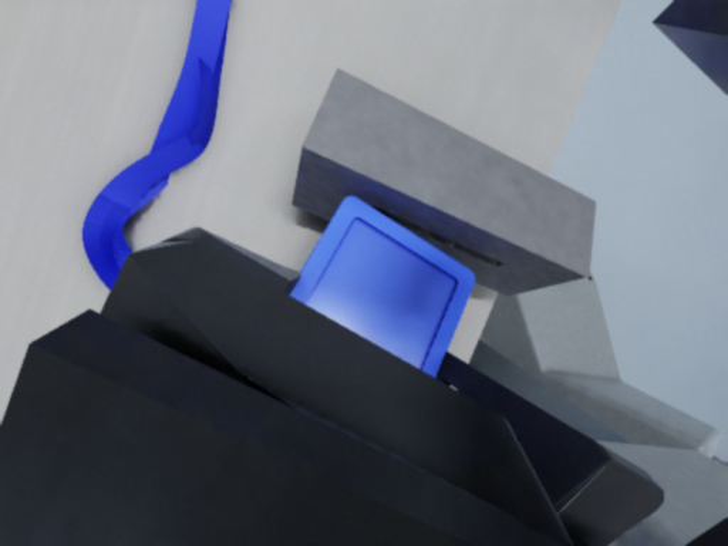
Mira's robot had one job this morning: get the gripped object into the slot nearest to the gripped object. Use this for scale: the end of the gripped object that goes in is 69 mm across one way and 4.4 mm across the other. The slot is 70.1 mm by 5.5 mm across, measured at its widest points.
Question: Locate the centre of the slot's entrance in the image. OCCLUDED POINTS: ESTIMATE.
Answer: (438, 237)

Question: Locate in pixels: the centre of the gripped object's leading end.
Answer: (413, 235)

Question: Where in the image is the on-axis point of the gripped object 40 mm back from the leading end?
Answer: (374, 315)

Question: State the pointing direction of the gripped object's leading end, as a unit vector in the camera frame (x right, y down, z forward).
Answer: [0.44, -0.84, 0.30]

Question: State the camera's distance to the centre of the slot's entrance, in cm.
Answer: 16.1 cm

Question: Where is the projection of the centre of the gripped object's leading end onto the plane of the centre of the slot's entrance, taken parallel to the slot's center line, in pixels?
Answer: (417, 221)

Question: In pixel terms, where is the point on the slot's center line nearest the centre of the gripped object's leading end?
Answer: (434, 251)

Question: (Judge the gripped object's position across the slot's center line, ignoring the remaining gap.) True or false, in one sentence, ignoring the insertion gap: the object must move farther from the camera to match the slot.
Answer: True, it must move farther from the camera.

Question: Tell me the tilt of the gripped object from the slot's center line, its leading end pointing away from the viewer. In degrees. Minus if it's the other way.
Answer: 1

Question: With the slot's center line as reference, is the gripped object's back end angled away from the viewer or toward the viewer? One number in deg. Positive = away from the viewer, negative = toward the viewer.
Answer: -1

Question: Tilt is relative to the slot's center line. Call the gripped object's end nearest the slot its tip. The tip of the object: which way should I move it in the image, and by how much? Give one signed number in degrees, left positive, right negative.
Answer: 9°

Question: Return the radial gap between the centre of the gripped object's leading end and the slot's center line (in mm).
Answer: 15.2 mm
